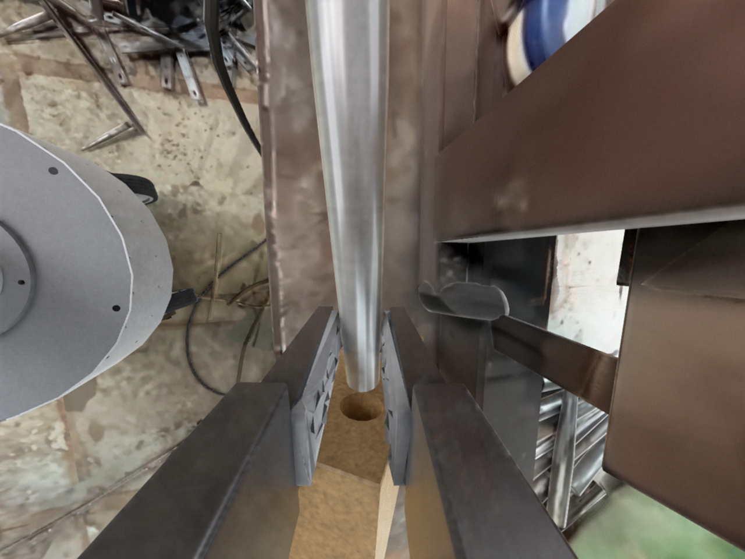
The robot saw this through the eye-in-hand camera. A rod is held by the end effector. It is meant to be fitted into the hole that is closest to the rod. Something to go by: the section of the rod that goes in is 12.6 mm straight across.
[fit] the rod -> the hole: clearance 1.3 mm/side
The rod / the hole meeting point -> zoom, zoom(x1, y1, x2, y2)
zoom(200, 230, 450, 480)
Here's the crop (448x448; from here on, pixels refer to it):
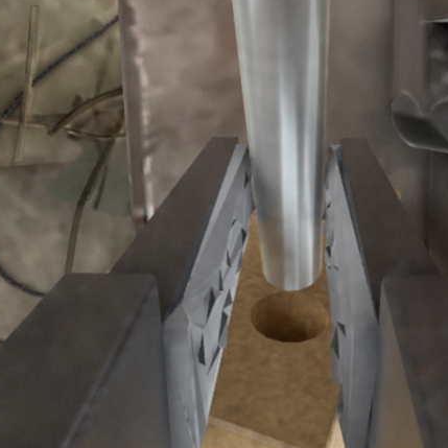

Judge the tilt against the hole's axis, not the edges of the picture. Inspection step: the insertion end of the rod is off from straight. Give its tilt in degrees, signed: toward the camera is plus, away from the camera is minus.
-17°

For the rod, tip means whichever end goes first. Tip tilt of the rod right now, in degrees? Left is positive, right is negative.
-5°

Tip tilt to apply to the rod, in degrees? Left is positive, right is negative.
+5°

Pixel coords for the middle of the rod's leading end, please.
(292, 272)

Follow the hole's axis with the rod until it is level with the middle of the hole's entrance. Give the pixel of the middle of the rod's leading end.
(289, 316)

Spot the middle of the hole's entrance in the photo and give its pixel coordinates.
(289, 314)

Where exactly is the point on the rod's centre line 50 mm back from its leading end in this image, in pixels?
(282, 12)

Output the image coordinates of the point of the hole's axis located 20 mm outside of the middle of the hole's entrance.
(296, 216)

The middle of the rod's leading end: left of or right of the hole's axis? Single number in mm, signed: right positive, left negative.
0.1

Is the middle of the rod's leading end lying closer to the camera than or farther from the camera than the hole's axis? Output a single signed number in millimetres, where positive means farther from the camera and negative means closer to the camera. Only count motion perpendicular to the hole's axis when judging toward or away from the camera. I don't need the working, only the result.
-0.5

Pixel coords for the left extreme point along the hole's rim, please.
(249, 312)

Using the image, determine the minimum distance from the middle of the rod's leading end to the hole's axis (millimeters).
0.5 mm
